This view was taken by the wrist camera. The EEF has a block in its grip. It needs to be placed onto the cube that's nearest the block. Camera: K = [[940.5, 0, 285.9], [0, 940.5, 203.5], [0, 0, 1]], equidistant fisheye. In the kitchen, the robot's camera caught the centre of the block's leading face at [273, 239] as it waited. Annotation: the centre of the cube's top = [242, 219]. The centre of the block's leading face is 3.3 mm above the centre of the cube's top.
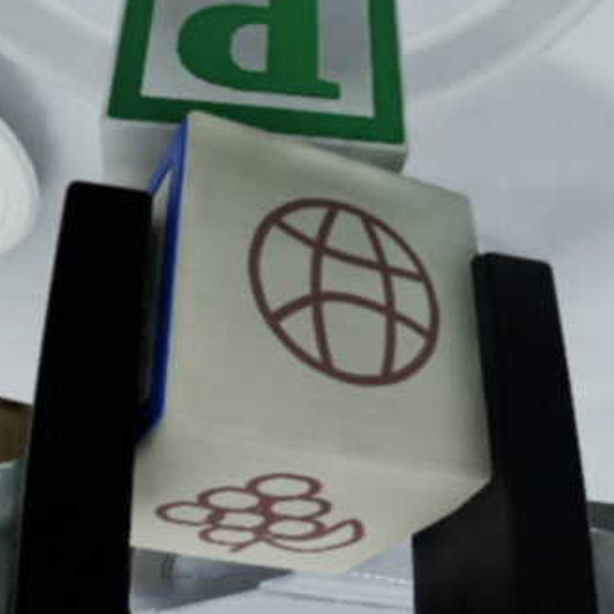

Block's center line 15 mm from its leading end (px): [272, 369]
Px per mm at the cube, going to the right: 9.5
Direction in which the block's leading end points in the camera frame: [0.00, -0.78, 0.62]
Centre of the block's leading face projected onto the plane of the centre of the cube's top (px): [274, 211]
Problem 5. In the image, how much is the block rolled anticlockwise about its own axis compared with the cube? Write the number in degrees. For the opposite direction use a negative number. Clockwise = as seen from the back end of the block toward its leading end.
-18
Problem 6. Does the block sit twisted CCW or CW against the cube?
It sits twisted 18° CW.
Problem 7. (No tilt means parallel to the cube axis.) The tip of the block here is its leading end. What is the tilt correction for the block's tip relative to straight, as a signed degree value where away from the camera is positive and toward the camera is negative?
-5°
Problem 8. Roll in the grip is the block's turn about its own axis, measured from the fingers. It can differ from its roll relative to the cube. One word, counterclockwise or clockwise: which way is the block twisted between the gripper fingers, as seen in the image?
clockwise
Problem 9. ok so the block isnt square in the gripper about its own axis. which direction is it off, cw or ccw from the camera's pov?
cw
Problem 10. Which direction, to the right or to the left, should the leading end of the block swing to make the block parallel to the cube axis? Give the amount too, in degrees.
1° right
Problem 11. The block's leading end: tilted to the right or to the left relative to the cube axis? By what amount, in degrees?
1° left
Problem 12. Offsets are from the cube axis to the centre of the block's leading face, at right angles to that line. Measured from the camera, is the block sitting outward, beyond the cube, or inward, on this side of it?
Inward
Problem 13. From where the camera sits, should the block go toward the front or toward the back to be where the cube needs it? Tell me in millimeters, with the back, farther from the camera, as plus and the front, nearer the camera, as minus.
+1.9 mm
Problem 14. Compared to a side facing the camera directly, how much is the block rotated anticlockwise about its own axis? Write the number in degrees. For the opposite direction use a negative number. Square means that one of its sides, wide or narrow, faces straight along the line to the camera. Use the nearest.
-24
